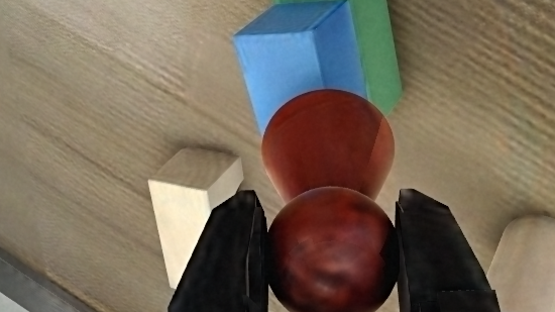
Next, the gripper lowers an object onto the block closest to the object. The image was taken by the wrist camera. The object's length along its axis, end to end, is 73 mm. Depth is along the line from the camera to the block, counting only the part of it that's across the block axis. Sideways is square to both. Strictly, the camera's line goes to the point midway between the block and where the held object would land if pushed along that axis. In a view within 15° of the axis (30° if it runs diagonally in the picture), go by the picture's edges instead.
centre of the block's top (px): (292, 119)
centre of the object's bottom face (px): (328, 148)
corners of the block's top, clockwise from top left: (230, 35), (311, 30), (350, 200), (275, 196)
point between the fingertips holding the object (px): (331, 225)
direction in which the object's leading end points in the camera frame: [-0.01, -0.42, 0.91]
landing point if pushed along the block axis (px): (344, 129)
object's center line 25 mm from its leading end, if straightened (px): (291, 193)
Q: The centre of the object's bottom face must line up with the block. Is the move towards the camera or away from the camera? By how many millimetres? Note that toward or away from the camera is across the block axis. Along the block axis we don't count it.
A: 11.0 mm away
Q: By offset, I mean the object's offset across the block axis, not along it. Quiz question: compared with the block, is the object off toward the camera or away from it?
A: Toward it
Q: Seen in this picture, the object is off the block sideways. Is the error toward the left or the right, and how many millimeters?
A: Toward the right, 14.1 mm
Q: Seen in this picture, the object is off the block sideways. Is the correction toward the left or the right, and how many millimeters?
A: Toward the left, 14.1 mm
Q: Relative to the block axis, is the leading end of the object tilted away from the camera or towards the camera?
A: away
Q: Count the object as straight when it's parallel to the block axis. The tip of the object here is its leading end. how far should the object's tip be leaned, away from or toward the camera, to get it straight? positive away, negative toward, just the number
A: -20°
